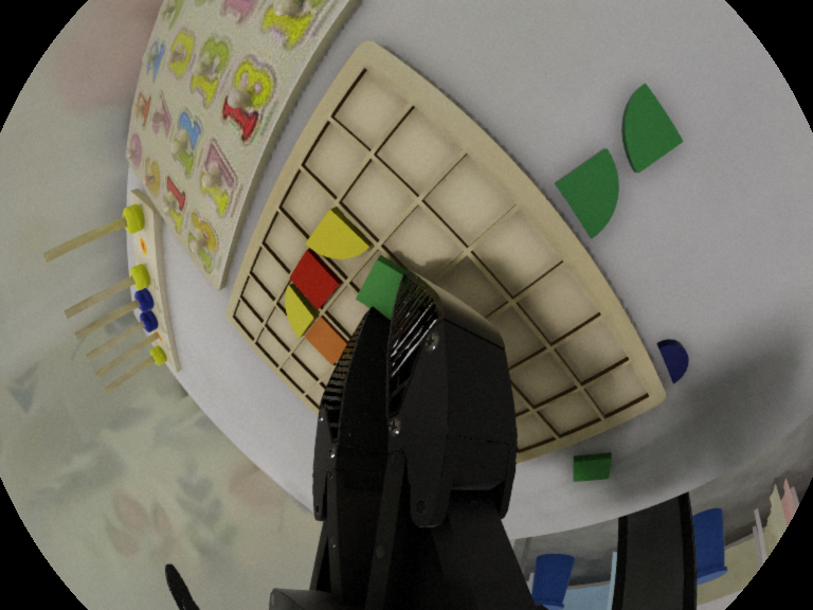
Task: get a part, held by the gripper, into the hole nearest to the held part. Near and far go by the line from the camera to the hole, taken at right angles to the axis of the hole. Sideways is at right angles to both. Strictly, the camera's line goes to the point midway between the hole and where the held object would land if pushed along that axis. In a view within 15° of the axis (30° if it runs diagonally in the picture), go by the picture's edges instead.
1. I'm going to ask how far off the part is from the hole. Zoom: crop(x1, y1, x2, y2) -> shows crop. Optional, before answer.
crop(350, 200, 520, 370)
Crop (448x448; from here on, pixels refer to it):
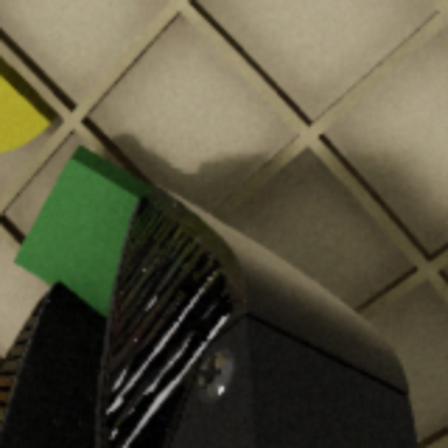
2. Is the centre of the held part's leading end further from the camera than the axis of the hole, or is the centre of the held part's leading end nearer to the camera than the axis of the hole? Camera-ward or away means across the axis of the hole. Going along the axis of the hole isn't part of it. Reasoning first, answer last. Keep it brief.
Leading end at (113, 236), hole at (82, 229)
Gap along the axis ≈ 5.7 mm
Pushed straight in, it lands at (126, 223)
Its miss has a component of 35.7 px nearer to the camera
Scale that way ≈ 4.37 px/mm
Offset = 35.7 / 4.37 = 8.2 mm
So: nearer
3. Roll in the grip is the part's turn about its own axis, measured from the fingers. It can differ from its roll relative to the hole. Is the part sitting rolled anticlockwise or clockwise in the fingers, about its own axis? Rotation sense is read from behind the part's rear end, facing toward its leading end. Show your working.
Across its leading end, its midline runs from (49, 198) to (177, 274)
Square in the fingers, that would run from (55, 189) to (169, 282)
So it's rolled about 10° anticlockwise
So: anticlockwise
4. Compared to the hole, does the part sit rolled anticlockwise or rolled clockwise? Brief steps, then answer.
Across its leading end, its midline runs from (49, 198) to (177, 274)
Matched to the hole, that would run from (55, 189) to (169, 282)
So it's rolled about 11° anticlockwise
So: anticlockwise
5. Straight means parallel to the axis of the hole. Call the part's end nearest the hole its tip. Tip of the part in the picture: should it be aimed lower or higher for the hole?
lower
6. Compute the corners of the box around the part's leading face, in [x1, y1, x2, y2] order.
[22, 143, 214, 318]
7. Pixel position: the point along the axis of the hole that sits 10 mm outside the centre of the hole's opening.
(57, 251)
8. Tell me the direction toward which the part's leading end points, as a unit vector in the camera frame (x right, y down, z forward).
[0.25, -0.59, 0.77]
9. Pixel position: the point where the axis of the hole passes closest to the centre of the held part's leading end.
(68, 241)
